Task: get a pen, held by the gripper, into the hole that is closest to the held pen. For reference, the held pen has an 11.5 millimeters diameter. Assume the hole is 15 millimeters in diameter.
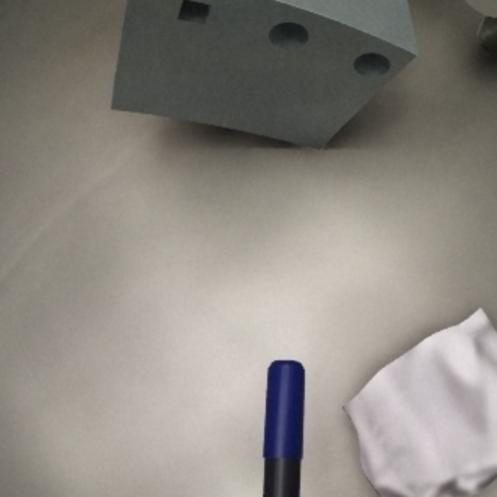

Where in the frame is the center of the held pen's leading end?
(286, 363)
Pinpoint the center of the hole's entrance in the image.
(288, 36)
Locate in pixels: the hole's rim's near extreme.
(289, 22)
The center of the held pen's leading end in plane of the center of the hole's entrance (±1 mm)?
No
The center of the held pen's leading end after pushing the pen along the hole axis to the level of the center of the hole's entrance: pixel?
(294, 47)
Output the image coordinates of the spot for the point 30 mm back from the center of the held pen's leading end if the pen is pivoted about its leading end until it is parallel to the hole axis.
(284, 464)
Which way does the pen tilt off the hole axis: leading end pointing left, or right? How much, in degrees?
Right, 0.9 degrees
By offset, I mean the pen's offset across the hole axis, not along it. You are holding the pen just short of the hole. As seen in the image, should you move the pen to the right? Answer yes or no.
No
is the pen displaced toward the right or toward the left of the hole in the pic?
toward the right
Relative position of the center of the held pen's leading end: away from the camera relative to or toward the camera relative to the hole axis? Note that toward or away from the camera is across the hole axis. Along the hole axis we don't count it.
Away
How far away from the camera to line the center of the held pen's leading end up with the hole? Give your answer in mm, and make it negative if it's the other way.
-6.8
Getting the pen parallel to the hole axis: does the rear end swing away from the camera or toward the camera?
Away
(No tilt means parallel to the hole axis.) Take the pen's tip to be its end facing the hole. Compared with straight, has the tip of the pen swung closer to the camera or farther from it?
farther
